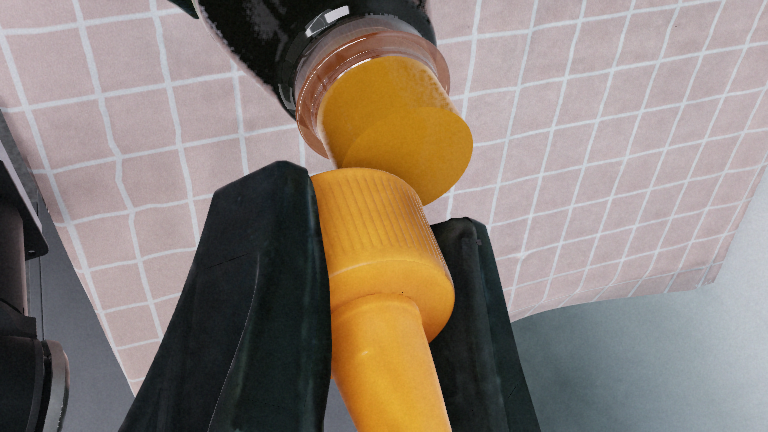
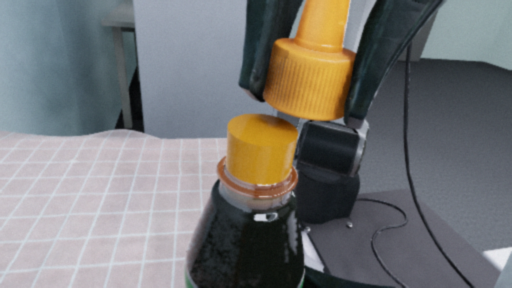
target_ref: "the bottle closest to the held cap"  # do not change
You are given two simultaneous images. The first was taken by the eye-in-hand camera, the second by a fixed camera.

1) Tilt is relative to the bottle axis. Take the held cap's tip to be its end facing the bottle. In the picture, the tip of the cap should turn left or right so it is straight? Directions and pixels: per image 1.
left
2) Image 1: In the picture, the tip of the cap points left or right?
right
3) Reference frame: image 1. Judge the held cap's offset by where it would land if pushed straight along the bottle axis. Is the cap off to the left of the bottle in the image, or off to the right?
It's off to the left.
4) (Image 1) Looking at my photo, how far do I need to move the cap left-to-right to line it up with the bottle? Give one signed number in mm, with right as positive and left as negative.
+17 mm
